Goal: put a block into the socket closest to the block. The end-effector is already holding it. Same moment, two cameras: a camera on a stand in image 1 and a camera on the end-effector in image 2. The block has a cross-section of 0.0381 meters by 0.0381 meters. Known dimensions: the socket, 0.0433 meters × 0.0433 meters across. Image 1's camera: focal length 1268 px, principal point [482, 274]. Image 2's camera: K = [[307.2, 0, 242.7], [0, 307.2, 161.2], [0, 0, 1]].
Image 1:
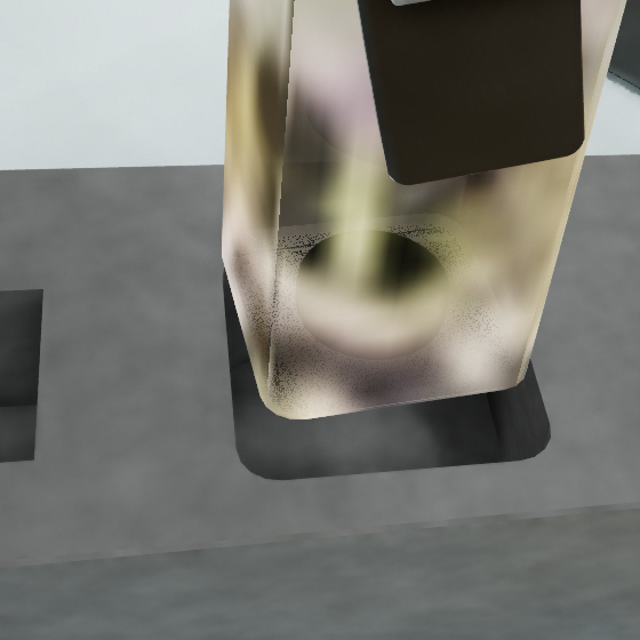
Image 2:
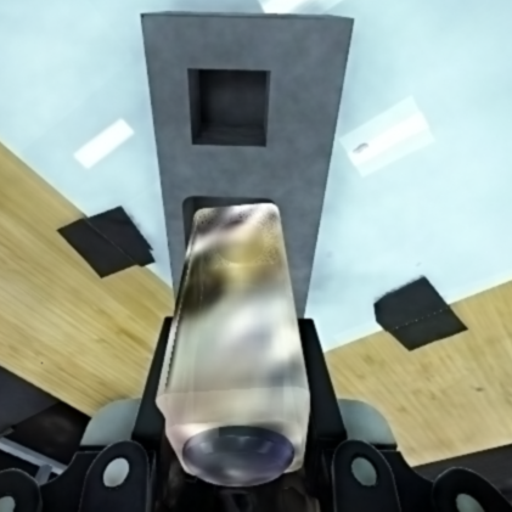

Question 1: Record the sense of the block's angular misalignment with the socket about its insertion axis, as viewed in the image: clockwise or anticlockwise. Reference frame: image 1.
anticlockwise
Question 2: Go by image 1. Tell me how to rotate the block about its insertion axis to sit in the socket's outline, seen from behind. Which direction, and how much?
Clockwise, 7 degrees
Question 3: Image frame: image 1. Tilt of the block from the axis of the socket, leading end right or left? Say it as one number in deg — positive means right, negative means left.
-1
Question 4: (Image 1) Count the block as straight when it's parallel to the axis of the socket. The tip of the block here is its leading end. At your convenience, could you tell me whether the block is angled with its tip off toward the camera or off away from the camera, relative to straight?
Toward
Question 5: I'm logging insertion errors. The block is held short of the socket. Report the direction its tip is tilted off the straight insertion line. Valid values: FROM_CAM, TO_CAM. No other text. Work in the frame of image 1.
TO_CAM
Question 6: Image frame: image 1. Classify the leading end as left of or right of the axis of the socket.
Left
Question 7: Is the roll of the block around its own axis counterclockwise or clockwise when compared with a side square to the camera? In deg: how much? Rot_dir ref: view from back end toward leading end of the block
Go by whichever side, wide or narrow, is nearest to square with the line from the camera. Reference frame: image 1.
21 deg counterclockwise
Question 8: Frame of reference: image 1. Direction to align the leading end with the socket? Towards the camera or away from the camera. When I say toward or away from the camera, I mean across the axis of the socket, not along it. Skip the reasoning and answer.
Towards
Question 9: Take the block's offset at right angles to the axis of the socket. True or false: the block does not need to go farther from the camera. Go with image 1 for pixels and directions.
True
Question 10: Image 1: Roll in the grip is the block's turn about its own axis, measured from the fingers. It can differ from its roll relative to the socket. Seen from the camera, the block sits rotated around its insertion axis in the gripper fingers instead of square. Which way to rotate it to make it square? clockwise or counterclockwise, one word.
clockwise
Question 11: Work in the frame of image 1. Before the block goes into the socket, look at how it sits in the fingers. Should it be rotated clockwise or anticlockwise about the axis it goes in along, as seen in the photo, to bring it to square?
It should be rotated clockwise.
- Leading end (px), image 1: [370, 311]
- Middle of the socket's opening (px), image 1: [380, 348]
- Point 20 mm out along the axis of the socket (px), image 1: [392, 249]
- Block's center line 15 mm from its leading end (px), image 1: [381, 234]
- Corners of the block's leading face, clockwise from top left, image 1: [215, 238], [453, 214], [535, 389], [267, 429]
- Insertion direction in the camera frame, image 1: [-0.13, 0.71, 0.69]
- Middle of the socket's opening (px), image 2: [229, 234]
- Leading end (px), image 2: [239, 236]
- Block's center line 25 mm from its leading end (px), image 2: [239, 280]
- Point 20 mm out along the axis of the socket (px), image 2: [226, 266]
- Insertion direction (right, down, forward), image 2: [0.02, -0.46, 0.89]
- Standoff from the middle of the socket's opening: 2 mm
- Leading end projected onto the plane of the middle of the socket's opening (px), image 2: [240, 233]
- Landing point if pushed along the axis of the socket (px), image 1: [368, 322]
